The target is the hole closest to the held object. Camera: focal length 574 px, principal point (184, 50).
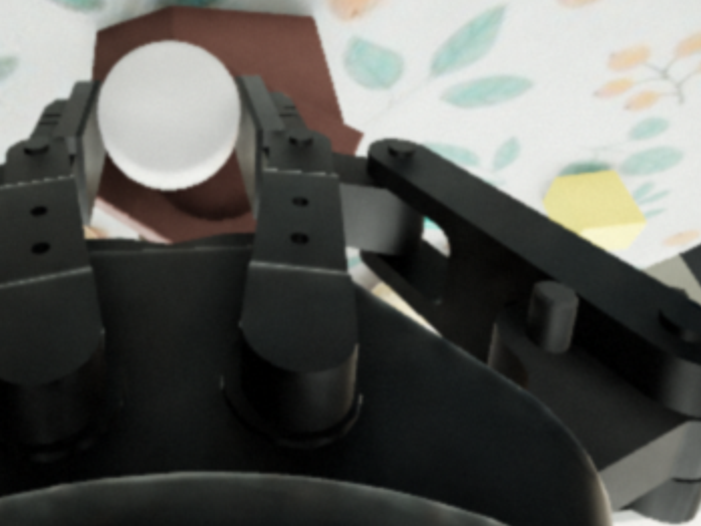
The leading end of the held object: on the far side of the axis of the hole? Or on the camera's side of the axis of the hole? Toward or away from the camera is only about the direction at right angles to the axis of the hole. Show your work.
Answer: Leading end at (169, 119), hole at (214, 151)
Gap along the axis ≈ 28.8 mm
Pushed straight in, it lands at (173, 155)
Its miss has a component of 3.5 px towards the camera
Scale that way ≈ 3.01 px/mm
Offset = 3.5 / 3.01 = 1.2 mm
=> Camera's side
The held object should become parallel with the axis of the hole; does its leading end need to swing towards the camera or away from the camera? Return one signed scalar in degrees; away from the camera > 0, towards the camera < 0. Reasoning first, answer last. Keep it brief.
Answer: Leading end at (169, 119)
10 mm back along its center line: (169, 110)
If it were straight, that would be at (168, 104)
The difference has a component of 5.6 px towards the camera
At about 3.55 px/mm, that's 5.6 / 3.55 = 1.6 mm
Its back end leans asin(1.6 / 10) = 9° that way, so its leading end points away from the camera
=> -9
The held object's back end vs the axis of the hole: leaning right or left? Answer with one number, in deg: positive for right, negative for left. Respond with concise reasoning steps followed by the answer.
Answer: Leading end at (169, 119)
10 mm back along its center line: (169, 110)
If it were straight, that would be at (168, 104)
The difference has a component of 0.8 px right
At about 3.87 px/mm, that's 0.8 / 3.87 = 0.2 mm
Its back end leans asin(0.2 / 10) = 1° that way, so its leading end points left
=> 1
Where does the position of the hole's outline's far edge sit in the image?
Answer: (212, 90)
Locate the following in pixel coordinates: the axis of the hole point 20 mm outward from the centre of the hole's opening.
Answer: (216, 127)
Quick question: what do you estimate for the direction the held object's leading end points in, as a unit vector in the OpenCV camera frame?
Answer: [0.00, 0.35, 0.94]
